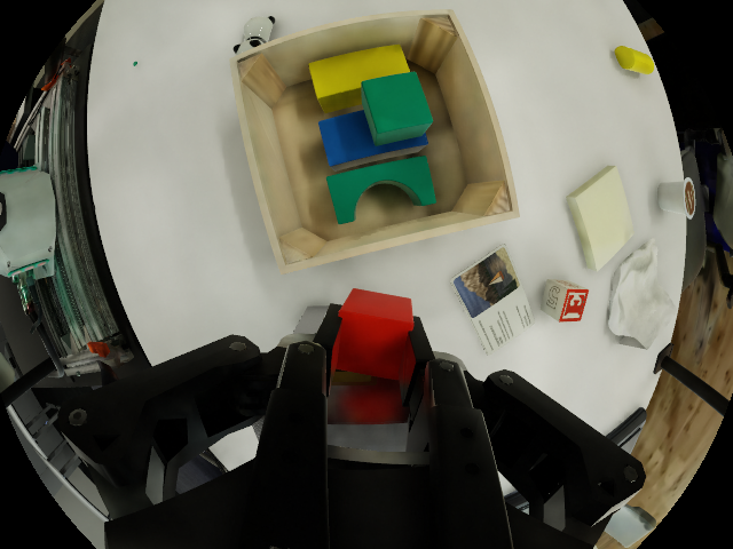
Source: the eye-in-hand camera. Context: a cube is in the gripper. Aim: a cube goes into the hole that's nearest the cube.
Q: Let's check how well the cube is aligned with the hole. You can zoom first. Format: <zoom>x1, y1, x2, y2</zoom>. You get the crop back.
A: <zoom>210, 260, 480, 530</zoom>
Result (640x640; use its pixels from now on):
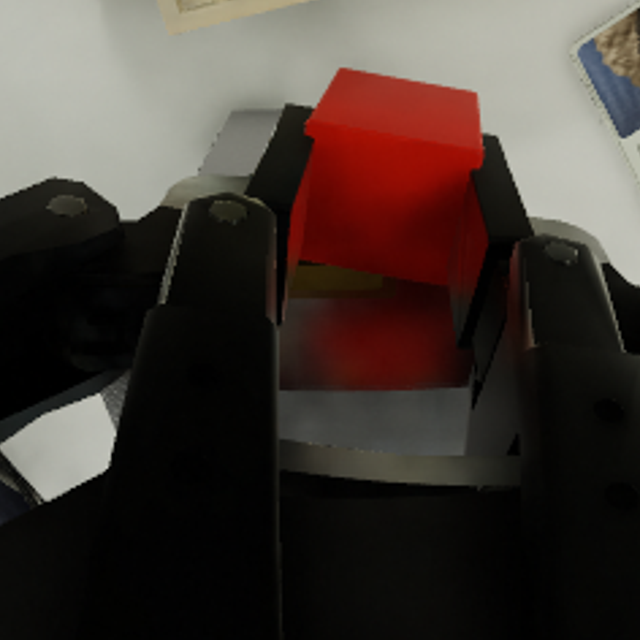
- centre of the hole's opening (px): (309, 244)
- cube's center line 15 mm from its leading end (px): (391, 167)
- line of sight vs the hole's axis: 56°
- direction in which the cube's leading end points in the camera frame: [-0.15, 0.95, 0.26]
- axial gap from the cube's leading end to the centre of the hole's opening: 5.4 mm
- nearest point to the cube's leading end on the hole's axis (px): (307, 223)
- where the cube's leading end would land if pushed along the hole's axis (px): (379, 253)
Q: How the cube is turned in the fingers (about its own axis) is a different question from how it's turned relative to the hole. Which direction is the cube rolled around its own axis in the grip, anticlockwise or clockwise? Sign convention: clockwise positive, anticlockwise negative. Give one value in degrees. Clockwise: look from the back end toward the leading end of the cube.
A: 6
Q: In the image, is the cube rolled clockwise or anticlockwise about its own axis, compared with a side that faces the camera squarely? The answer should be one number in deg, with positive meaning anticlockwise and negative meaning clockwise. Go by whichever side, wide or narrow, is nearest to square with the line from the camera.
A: -1
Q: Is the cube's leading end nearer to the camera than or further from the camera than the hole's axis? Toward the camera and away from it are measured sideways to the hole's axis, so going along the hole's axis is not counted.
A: nearer
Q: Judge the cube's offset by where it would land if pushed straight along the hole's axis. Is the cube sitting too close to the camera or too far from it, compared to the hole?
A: Too close
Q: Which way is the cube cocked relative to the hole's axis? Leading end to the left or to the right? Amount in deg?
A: 10° left
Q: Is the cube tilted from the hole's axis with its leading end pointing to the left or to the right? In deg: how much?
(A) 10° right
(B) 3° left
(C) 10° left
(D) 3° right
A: C
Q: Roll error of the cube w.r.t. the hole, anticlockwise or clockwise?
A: clockwise
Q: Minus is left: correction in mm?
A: -14.6 mm
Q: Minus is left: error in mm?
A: 14.6 mm
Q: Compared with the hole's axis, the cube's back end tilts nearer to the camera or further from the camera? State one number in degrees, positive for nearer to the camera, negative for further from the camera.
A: 1
